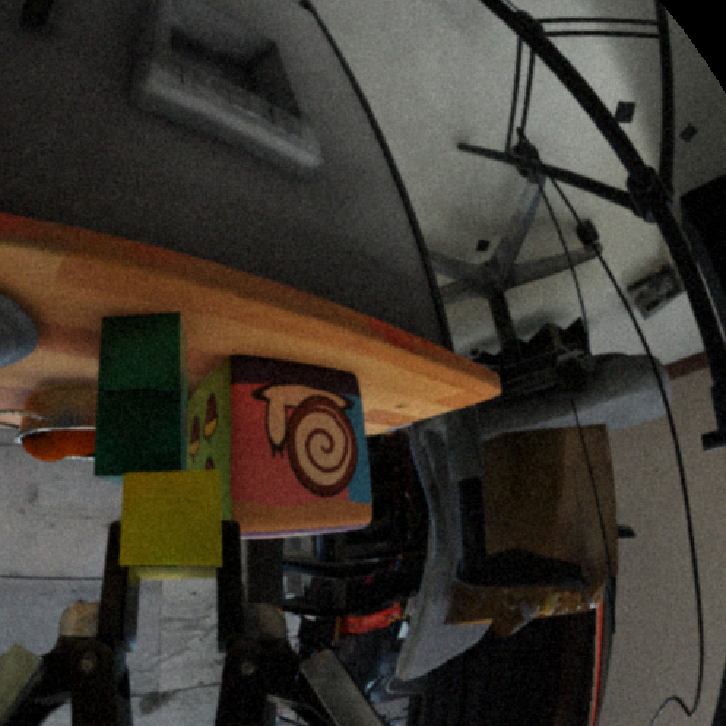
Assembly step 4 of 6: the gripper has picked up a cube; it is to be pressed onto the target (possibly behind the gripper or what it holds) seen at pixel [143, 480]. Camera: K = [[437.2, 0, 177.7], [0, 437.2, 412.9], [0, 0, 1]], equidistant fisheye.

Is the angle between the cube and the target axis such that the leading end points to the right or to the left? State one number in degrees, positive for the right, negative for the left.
1

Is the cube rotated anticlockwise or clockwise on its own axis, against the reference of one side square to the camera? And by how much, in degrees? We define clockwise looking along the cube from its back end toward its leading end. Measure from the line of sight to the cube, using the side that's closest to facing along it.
anticlockwise, 6°

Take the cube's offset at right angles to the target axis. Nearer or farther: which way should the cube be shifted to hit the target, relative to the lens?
Farther

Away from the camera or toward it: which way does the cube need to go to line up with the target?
away

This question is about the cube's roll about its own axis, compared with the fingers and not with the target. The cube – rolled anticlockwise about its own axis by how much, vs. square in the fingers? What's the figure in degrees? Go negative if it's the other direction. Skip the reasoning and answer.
2

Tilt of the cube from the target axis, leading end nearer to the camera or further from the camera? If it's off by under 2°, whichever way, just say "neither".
further

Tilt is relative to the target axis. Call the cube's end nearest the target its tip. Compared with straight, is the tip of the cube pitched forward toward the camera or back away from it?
The tip is pitched back away from the camera.
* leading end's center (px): (175, 487)
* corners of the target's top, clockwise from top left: (93, 475), (181, 475), (186, 484), (112, 484)
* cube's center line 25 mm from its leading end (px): (175, 562)
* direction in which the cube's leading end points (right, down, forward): [0.00, -0.88, 0.48]
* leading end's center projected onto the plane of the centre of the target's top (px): (175, 475)
